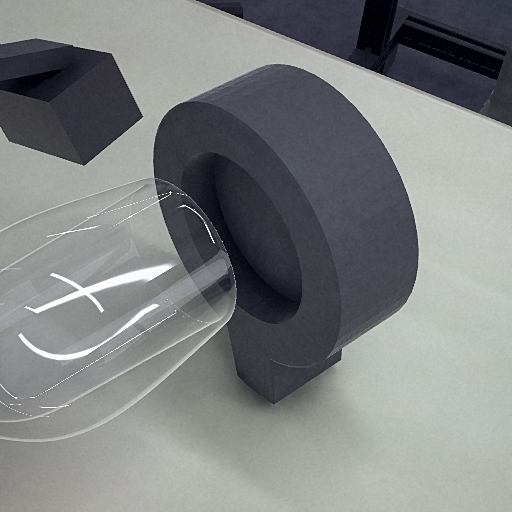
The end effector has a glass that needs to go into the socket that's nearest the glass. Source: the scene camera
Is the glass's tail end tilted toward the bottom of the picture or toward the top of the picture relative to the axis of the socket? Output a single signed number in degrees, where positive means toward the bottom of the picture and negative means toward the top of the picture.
1.2
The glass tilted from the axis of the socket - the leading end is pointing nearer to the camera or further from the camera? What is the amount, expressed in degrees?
further, 4.6°
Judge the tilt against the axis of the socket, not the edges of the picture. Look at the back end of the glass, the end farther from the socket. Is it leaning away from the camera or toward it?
Toward it
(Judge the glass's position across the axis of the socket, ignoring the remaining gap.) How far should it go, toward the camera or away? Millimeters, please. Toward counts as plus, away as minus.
-2.4 mm
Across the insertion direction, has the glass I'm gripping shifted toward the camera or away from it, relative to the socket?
It has shifted toward the camera.
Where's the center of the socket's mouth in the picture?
(238, 239)
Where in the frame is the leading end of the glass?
(180, 253)
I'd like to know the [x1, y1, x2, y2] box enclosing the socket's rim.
[181, 152, 302, 323]
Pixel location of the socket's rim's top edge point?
(192, 156)
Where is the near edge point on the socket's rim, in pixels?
(281, 217)
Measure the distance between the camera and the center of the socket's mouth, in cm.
37.2 cm
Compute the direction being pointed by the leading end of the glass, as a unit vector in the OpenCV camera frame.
[0.72, -0.44, 0.54]
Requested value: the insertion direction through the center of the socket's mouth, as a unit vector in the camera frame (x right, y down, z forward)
[0.76, -0.44, 0.48]
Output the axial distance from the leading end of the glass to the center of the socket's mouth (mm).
23.4 mm
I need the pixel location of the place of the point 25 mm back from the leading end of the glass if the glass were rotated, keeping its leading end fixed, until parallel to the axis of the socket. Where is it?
(120, 286)
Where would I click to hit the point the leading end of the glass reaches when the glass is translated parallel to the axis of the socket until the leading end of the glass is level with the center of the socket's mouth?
(233, 224)
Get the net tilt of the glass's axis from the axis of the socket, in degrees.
4.8°
